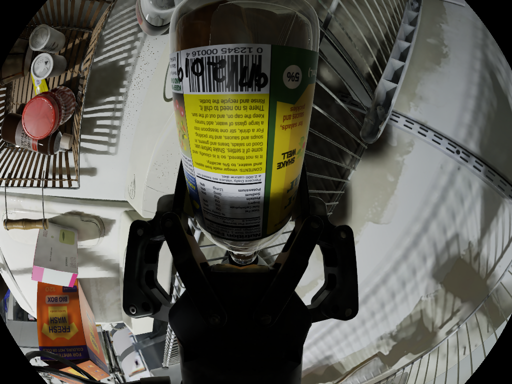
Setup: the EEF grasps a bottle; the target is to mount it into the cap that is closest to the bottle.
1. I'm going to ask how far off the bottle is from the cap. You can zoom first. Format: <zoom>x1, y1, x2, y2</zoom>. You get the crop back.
<zoom>180, 160, 320, 300</zoom>
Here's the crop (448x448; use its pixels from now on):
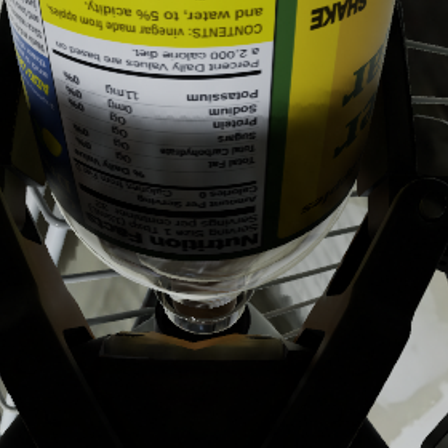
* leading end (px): (204, 300)
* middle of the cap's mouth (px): (203, 313)
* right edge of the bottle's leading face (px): (245, 305)
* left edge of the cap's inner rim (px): (159, 305)
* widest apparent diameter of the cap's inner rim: 87 px
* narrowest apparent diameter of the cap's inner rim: 68 px
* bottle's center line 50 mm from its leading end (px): (203, 186)
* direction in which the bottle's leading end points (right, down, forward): [-0.04, 0.77, 0.63]
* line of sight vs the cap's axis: 37.2 deg
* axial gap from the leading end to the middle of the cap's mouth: 10 mm
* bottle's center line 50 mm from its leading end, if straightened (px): (227, 173)
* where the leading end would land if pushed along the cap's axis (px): (200, 319)
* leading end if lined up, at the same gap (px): (206, 294)

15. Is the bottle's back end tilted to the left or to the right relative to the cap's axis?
left

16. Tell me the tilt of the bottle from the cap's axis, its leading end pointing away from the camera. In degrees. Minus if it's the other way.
6.5

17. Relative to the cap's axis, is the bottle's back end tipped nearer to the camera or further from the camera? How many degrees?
nearer, 6.5 deg

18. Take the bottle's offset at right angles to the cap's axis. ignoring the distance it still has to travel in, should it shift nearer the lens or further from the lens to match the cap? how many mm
further from the lens, 2 mm

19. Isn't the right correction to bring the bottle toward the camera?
No
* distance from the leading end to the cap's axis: 2 mm
